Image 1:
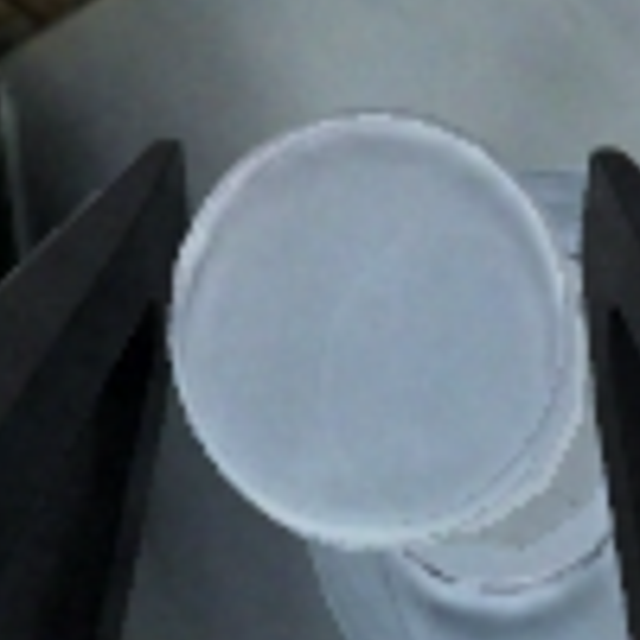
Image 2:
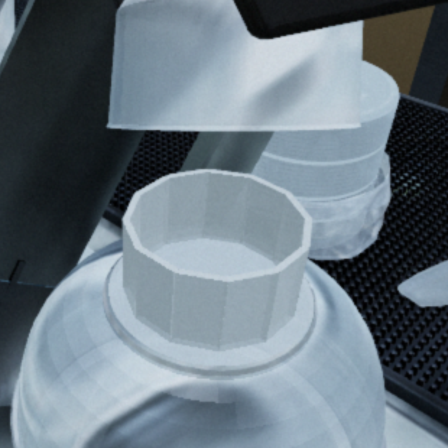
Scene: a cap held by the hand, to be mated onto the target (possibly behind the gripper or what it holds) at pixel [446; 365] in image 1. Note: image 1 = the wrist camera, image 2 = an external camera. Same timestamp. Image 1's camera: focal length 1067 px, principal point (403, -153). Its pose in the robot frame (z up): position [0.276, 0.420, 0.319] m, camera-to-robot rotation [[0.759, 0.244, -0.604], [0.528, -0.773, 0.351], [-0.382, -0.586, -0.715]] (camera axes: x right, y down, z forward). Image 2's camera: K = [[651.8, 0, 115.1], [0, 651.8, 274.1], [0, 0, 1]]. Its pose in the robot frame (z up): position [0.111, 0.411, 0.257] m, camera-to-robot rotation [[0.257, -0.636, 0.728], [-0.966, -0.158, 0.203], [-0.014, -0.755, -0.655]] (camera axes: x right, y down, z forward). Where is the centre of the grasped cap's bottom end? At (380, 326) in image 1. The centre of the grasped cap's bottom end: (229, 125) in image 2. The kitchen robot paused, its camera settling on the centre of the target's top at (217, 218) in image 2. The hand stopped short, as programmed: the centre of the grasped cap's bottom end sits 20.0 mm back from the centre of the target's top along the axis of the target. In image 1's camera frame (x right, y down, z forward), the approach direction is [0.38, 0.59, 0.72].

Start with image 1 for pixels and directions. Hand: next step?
Swing the cap's back end 24.5° left and 9.0° toward the top of the picture, pivoting on its leading end. Then slide it straight on.
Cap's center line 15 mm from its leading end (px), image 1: (383, 309)
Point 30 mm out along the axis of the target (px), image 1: (346, 299)
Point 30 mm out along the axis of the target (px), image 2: (233, 69)
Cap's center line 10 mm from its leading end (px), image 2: (231, 65)
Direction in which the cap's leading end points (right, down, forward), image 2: [0.01, 0.97, 0.25]
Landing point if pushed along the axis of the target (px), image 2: (218, 220)
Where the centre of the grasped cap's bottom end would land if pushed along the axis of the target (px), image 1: (443, 367)
